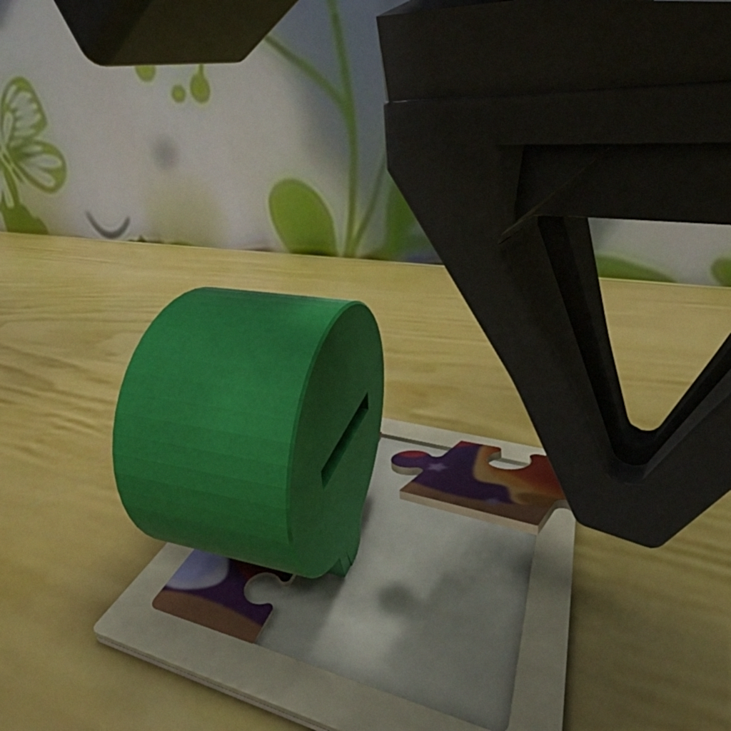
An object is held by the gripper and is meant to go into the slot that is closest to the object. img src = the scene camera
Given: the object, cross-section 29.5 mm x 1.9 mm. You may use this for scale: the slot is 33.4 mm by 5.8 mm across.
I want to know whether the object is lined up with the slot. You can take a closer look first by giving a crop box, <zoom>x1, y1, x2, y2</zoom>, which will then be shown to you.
<zoom>250, 290, 610, 650</zoom>
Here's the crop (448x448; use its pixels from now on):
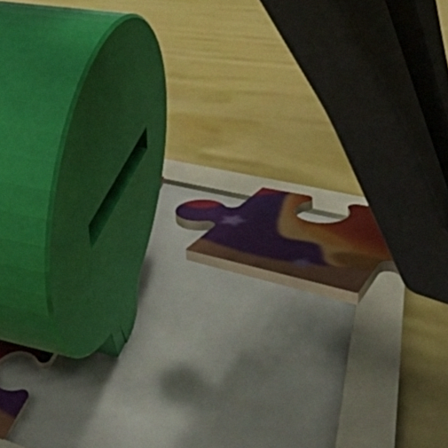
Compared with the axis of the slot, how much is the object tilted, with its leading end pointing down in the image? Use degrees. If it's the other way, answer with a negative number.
-2
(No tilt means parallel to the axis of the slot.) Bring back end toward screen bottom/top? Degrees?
Toward screen top, 2°
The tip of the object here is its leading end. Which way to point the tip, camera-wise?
Toward the camera.
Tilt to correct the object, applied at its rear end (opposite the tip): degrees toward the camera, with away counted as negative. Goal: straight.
-19°
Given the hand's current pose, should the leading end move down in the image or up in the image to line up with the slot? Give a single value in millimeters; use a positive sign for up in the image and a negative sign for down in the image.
3.2
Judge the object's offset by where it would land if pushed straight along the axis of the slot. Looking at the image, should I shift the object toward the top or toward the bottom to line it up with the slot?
Shift it toward the top of the image.
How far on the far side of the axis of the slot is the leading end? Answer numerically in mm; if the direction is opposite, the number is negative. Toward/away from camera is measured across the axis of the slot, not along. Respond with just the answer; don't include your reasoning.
3.2
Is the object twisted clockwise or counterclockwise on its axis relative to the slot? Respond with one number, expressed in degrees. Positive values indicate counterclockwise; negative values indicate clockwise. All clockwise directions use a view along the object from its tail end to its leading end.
-13
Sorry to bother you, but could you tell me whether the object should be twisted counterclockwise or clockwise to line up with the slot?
Counterclockwise
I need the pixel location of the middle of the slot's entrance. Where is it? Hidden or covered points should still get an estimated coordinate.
x=121, y=182
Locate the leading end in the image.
x=179, y=209
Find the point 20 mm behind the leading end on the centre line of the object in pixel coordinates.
x=274, y=230
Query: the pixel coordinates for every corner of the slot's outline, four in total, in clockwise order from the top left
x=146, y=125, x=147, y=148, x=90, y=251, x=88, y=225
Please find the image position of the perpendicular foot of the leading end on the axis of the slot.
x=178, y=192
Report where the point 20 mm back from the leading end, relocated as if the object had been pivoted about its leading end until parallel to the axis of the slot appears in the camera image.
x=283, y=228
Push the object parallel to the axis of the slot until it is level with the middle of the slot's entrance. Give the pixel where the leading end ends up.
x=123, y=199
